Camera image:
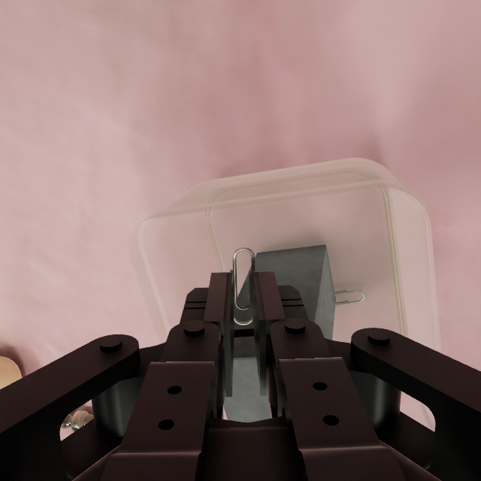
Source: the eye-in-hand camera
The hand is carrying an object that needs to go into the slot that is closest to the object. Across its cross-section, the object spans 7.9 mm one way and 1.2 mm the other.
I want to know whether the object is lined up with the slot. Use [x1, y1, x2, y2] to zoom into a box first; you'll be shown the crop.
[150, 210, 320, 380]
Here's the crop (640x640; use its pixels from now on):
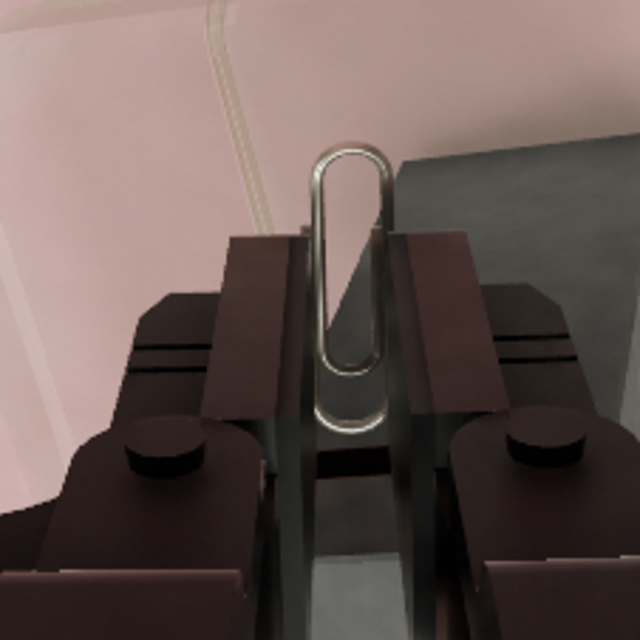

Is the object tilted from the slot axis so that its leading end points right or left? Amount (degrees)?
Left, 11°

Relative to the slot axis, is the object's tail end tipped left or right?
Right

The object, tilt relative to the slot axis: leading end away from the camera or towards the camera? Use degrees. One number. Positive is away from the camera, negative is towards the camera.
3

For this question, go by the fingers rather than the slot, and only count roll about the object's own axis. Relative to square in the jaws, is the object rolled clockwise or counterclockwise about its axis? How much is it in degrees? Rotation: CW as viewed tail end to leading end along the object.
Counterclockwise, 2°

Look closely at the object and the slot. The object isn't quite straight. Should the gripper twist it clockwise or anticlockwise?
clockwise

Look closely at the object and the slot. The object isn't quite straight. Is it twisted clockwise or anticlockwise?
anticlockwise

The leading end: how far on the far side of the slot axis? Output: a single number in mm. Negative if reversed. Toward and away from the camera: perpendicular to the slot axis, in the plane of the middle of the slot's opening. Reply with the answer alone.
-5.2

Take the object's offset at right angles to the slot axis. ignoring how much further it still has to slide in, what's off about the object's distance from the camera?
it's too close
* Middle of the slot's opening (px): (366, 461)
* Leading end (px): (352, 433)
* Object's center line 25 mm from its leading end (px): (346, 180)
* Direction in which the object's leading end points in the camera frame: [0.02, 0.92, 0.39]
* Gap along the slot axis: 6.4 mm
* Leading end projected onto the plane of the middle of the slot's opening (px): (368, 493)
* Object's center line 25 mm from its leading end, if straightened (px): (285, 183)
